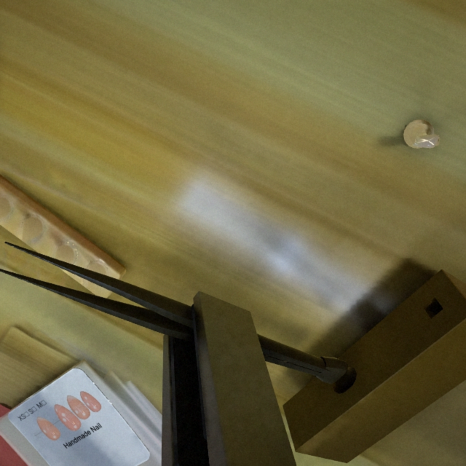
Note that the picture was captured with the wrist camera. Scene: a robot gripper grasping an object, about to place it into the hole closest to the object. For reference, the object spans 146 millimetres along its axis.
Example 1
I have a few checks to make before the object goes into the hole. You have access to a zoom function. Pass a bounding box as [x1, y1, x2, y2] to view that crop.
[230, 290, 370, 430]
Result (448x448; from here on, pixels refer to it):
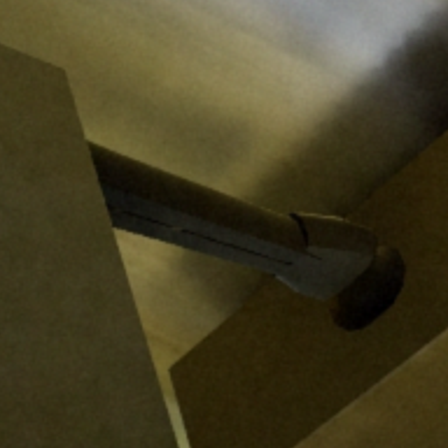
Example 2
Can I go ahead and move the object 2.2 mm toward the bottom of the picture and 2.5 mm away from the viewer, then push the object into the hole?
Yes. It's already straight, so go ahead.
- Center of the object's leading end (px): (351, 266)
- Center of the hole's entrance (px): (366, 289)
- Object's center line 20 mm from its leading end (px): (246, 230)
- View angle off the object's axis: 44 degrees
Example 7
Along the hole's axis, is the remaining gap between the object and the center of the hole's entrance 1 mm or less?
No
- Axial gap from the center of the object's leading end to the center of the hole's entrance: 6.9 mm
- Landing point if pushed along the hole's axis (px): (384, 278)
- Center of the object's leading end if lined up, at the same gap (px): (334, 277)
